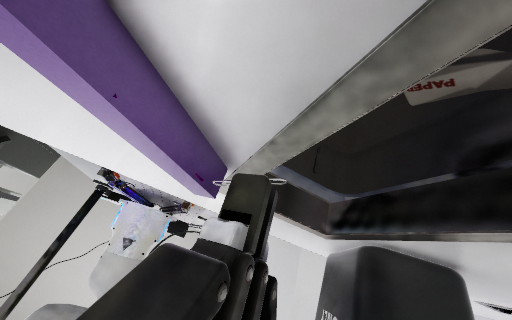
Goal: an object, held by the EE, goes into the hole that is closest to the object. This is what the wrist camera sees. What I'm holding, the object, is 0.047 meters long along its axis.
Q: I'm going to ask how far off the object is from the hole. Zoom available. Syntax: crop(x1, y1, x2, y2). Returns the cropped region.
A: crop(160, 140, 260, 240)
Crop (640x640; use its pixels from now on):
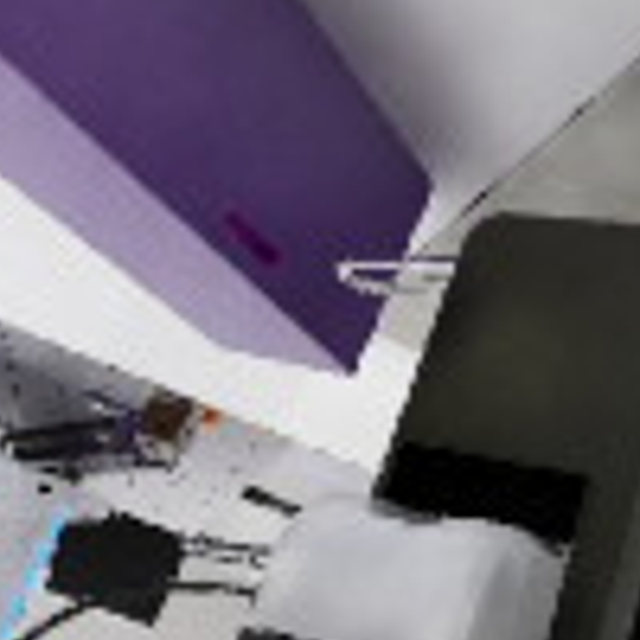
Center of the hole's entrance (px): x=253, y=241
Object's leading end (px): x=342, y=278
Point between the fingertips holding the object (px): x=619, y=271
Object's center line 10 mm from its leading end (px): x=431, y=276
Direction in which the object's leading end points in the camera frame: [-0.93, 0.06, 0.35]
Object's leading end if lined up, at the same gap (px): x=345, y=257
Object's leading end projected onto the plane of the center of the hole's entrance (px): x=249, y=260
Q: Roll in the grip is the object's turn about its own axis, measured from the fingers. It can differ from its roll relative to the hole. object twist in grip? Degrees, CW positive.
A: -10°
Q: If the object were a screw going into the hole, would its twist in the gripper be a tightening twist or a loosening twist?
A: It would be a loosening twist of 10 degrees.
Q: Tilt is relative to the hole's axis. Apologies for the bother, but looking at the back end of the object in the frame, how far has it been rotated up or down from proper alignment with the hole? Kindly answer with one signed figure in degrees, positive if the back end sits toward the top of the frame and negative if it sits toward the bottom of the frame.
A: +10°
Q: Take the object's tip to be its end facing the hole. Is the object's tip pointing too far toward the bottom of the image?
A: Yes
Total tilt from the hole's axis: 10 degrees
